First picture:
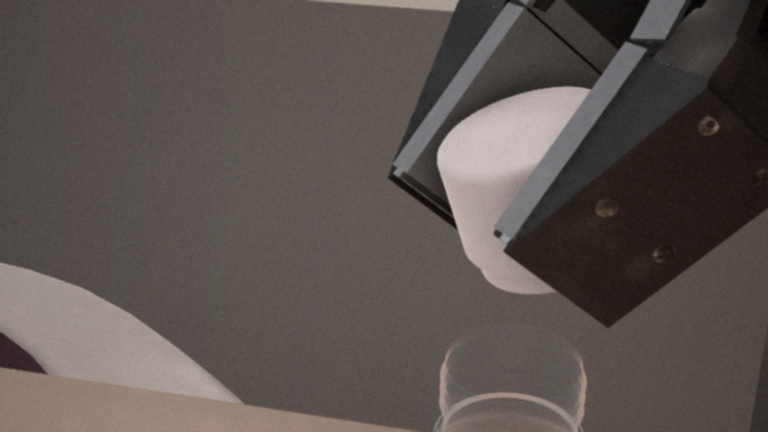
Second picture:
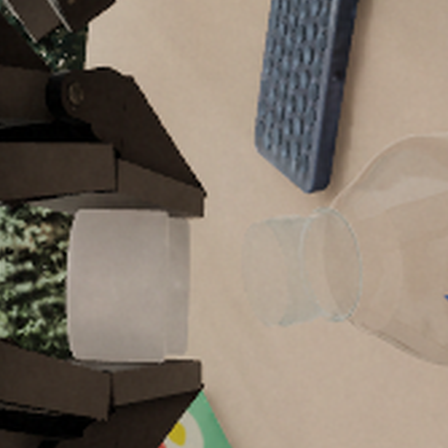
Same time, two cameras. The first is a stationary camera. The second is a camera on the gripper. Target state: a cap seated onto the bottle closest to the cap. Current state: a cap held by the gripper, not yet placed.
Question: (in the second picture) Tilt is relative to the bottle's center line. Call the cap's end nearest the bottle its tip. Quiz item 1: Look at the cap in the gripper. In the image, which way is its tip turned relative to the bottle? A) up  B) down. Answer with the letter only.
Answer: B
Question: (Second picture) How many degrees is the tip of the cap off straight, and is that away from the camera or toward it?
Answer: 16.1°, toward the camera
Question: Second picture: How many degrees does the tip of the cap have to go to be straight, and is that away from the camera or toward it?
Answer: 16.1°, away from the camera
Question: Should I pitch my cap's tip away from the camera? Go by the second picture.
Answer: Yes.
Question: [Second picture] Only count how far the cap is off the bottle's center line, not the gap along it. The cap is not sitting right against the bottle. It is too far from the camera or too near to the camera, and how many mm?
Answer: Too near to the camera, by 8.0 mm.
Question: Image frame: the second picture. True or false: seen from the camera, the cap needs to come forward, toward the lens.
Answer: False
